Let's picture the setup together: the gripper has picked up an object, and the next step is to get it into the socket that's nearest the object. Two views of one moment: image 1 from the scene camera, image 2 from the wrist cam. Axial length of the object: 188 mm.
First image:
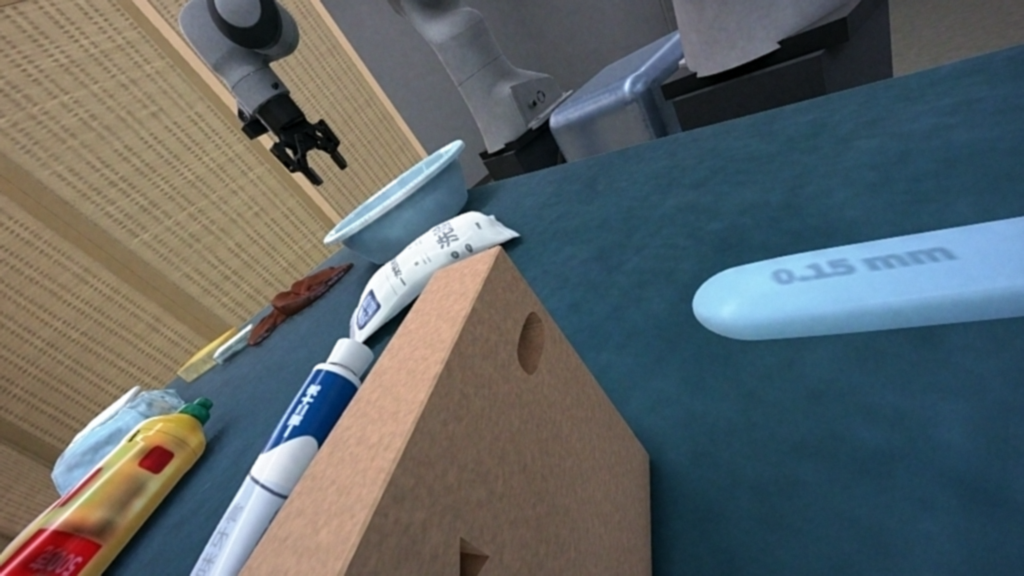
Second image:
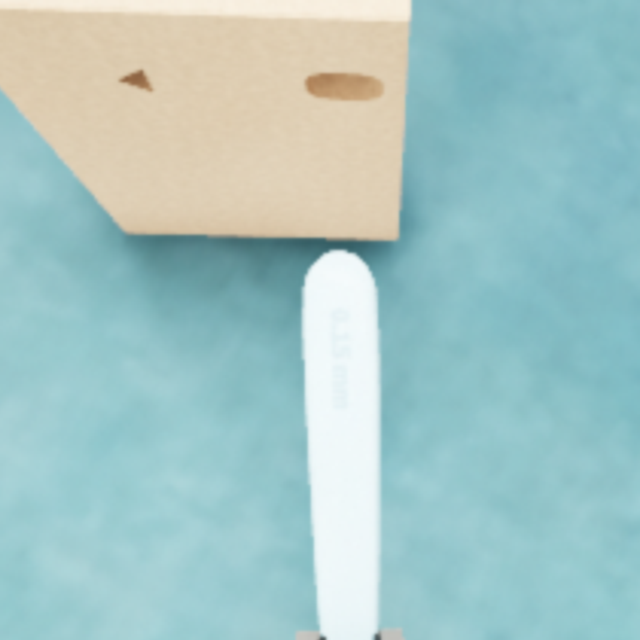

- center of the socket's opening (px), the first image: (532, 341)
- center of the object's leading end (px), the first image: (692, 308)
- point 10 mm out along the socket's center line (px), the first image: (572, 332)
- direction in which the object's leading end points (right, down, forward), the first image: [-0.89, 0.15, 0.43]
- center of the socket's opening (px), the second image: (344, 87)
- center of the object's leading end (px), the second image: (339, 251)
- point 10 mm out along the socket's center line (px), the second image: (343, 136)
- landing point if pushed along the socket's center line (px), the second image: (342, 88)
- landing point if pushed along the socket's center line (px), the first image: (532, 344)
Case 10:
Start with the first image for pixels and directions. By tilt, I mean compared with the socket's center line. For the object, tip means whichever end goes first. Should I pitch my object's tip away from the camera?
Yes.
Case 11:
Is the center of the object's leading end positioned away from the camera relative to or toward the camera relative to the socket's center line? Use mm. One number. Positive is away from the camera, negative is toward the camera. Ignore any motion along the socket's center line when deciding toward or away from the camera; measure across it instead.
0.0
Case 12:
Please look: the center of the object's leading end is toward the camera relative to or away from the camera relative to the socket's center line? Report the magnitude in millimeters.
0.0 mm
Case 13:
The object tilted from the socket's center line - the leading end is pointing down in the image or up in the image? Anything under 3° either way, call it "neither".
up
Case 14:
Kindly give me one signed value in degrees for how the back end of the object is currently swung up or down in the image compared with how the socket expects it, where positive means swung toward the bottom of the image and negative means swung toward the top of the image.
+7°
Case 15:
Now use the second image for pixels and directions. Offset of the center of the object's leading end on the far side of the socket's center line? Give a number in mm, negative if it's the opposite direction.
+0.3
